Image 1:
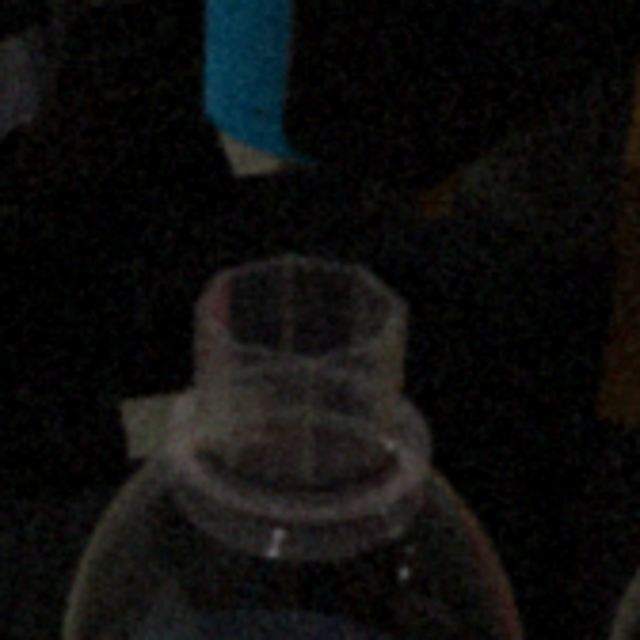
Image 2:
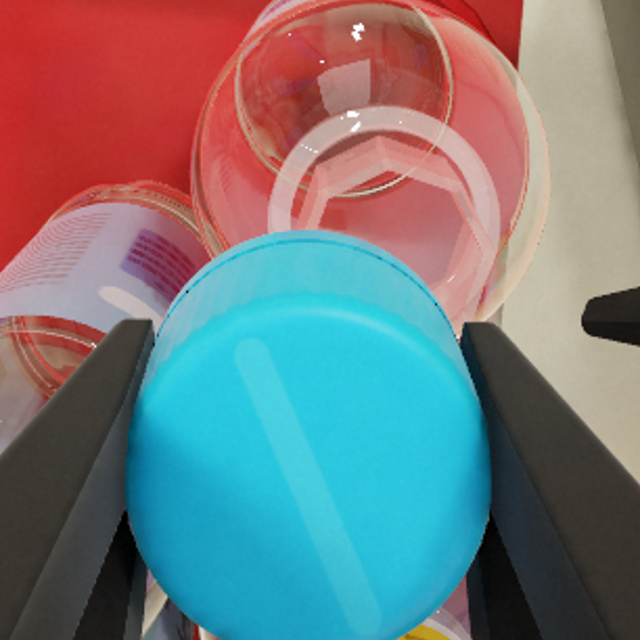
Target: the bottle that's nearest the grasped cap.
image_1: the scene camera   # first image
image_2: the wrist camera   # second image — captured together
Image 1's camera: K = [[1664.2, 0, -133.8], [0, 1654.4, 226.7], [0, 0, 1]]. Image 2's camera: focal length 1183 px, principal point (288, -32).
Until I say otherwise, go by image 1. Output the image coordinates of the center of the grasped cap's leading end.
(352, 100)
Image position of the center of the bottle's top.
(299, 307)
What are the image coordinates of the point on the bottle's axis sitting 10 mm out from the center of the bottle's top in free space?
(302, 233)
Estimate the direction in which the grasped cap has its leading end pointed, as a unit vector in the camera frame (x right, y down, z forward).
[0.09, 0.88, 0.47]
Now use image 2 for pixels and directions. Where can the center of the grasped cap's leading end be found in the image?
(305, 387)
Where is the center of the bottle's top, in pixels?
(394, 258)
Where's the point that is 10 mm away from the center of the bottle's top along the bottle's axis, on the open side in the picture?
(401, 282)
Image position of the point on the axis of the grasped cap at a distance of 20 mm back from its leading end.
(308, 484)
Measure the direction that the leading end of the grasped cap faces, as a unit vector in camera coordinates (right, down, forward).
[0.01, -0.02, 1.00]
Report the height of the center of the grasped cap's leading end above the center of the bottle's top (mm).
31.7 mm
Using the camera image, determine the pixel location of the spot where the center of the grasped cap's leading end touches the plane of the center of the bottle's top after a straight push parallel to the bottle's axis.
(305, 289)
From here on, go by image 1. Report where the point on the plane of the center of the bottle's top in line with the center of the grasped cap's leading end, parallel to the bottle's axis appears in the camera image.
(339, 357)
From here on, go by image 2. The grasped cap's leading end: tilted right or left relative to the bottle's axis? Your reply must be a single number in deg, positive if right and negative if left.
-0.3
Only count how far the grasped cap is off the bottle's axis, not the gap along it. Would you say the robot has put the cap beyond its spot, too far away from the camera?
Yes
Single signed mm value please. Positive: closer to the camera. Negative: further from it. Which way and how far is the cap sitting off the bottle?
-2.2
